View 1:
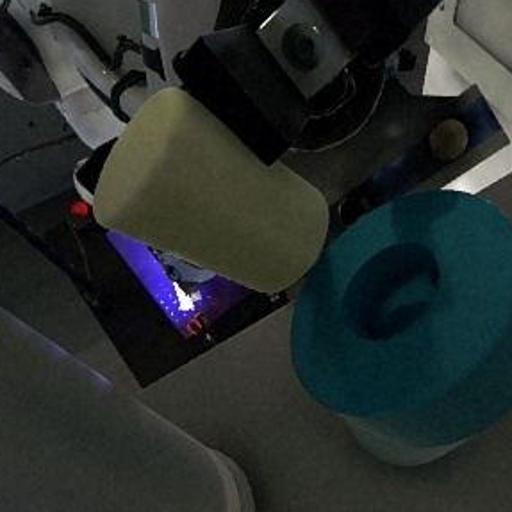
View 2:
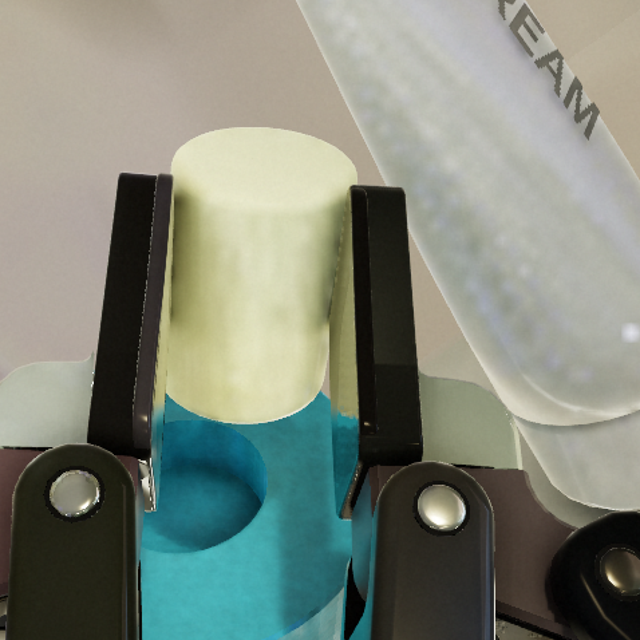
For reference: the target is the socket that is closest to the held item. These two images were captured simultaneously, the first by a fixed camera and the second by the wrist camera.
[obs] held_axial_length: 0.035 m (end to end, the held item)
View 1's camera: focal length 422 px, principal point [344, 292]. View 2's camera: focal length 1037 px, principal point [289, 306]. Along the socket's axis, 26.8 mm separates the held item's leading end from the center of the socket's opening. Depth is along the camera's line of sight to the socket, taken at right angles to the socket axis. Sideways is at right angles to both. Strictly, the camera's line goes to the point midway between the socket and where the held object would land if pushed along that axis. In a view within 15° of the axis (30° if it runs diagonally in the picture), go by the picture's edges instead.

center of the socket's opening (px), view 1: [387, 288]
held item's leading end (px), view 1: [287, 240]
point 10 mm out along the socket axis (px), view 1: [365, 266]
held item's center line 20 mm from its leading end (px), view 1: [211, 193]
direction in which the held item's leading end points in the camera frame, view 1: [0.60, 0.34, 0.72]
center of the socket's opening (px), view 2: [184, 482]
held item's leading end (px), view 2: [240, 375]
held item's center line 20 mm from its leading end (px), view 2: [251, 258]
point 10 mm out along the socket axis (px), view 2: [182, 443]
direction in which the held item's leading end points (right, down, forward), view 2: [-0.10, 0.84, 0.53]
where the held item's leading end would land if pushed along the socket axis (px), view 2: [240, 487]
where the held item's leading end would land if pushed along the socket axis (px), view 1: [355, 302]
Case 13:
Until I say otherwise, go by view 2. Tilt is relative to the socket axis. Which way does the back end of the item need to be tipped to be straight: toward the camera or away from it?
The back end needs to be tipped toward the camera.
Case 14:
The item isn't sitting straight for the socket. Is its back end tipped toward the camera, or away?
Away
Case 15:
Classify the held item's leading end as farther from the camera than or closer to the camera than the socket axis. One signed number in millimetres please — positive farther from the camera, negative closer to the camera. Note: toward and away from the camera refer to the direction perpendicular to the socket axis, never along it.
-1
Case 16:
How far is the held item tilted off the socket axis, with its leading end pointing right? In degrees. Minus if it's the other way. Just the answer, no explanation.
-5
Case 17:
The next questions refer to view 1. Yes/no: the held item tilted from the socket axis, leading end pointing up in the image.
yes
